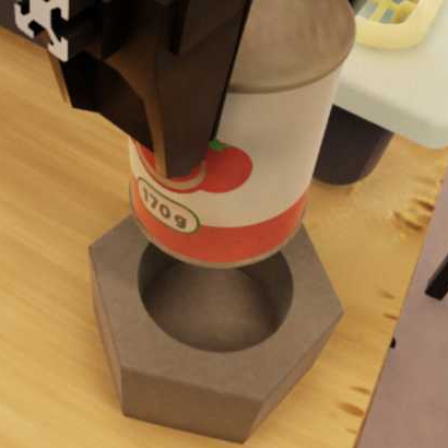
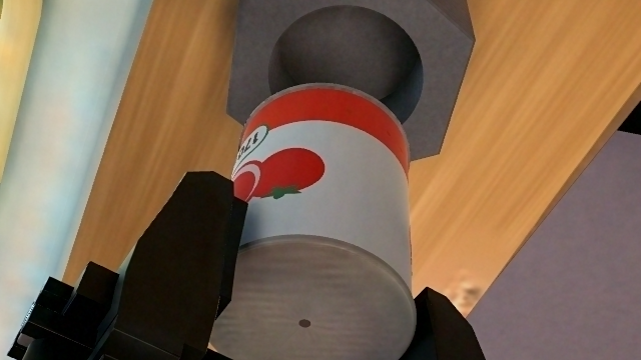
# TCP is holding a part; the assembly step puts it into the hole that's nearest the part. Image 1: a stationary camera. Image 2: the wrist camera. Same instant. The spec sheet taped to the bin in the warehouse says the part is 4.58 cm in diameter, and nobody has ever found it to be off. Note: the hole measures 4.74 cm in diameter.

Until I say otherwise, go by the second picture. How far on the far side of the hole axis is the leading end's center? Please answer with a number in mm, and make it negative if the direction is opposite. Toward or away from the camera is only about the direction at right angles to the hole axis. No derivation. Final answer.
4.6
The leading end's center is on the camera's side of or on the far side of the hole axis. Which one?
Far side
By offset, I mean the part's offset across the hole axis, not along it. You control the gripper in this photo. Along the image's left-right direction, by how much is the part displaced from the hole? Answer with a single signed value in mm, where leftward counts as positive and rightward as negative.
+3.2 mm
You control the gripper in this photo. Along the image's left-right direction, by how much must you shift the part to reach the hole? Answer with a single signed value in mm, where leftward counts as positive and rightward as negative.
-3.2 mm
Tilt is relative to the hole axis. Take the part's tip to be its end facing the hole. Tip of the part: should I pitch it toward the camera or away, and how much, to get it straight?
Away, 4°
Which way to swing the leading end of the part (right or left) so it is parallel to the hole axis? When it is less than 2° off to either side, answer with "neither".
neither
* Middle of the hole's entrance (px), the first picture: (216, 279)
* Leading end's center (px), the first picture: (218, 192)
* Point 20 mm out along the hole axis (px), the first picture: (225, 243)
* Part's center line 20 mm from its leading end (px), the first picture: (223, 139)
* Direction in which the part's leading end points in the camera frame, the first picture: [-0.26, 0.63, 0.73]
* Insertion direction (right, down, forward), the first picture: [-0.32, 0.63, 0.70]
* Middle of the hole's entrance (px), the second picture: (345, 79)
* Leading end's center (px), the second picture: (324, 155)
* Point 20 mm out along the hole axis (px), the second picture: (341, 111)
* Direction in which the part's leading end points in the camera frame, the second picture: [0.07, -0.62, 0.78]
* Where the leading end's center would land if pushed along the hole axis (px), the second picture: (333, 91)
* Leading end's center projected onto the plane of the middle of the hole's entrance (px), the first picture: (202, 268)
